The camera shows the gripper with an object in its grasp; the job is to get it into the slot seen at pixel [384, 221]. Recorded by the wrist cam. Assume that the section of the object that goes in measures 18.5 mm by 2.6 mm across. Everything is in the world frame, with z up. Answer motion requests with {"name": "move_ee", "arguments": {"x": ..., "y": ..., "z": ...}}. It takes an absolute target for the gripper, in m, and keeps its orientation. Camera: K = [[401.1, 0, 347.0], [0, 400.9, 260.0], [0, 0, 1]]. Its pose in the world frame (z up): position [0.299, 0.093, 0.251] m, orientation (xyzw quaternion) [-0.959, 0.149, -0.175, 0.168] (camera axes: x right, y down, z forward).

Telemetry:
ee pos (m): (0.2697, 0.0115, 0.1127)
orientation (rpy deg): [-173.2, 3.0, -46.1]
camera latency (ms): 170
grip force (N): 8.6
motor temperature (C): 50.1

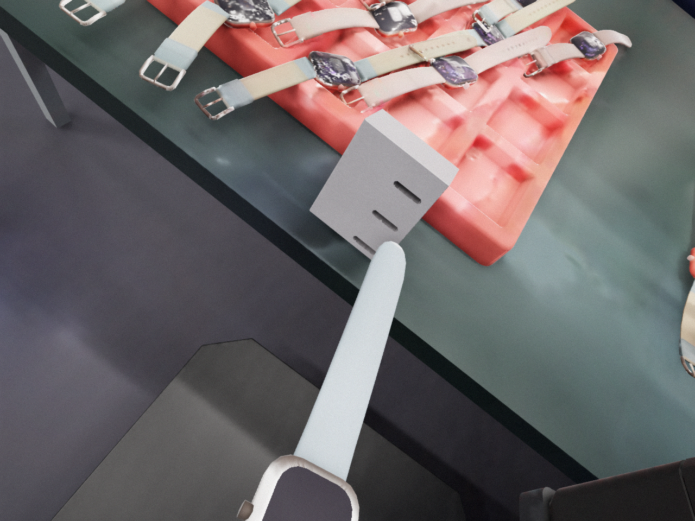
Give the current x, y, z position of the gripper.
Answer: (0.2697, 0.0115, 0.1127)

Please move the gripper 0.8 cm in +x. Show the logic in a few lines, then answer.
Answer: Now at (0.2697, 0.0115, 0.1127)
Move by (0.0080, 0.0000, 0.0000)
x: 0.2697 + 0.0080 = 0.2777
y: 0.0115 + 0.0000 = 0.0115
z: 0.1127 + 0.0000 = 0.1127
Answer: {"name": "move_ee", "arguments": {"x": 0.2777, "y": 0.0115, "z": 0.1127}}

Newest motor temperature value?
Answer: 50.1 C
